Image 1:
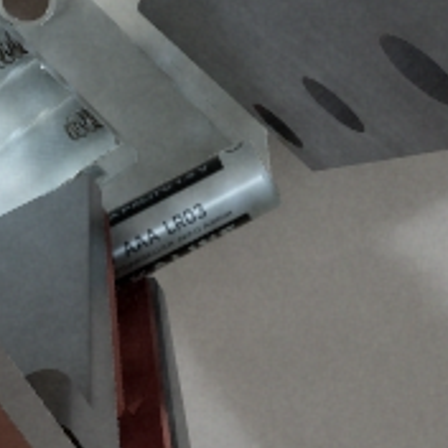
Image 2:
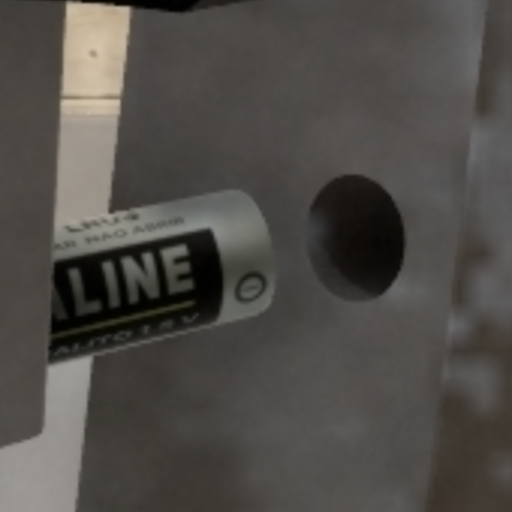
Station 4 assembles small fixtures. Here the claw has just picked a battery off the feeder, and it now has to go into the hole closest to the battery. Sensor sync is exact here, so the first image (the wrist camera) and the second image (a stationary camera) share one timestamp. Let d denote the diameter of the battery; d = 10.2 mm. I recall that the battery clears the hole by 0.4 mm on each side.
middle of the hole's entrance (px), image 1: (332, 104)
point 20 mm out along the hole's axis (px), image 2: (188, 262)
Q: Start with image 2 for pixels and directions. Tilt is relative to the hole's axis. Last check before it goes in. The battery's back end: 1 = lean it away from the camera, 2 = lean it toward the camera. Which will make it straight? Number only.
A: 2
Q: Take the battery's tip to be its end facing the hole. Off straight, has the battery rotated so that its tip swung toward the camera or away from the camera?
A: Toward the camera
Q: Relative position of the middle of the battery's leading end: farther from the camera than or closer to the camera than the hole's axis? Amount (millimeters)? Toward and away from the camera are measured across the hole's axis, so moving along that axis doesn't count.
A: farther, 1 mm
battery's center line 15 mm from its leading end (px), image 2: (71, 290)
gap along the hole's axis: 12 mm
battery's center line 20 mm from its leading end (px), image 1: (136, 238)
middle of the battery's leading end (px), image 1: (268, 169)
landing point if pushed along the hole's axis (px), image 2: (348, 236)
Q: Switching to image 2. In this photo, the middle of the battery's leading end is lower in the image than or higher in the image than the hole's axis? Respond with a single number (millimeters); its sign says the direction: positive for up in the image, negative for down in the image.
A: 0
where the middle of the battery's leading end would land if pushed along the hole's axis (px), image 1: (329, 101)
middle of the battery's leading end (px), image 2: (250, 250)
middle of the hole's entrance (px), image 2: (354, 238)
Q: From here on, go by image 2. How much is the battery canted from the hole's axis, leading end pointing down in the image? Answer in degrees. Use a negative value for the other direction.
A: -4
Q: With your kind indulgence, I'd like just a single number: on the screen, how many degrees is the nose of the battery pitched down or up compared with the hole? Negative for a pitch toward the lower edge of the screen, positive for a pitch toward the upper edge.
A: +4°
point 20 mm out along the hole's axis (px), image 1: (233, 215)
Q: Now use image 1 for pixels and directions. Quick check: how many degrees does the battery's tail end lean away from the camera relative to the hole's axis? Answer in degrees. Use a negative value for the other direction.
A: 9
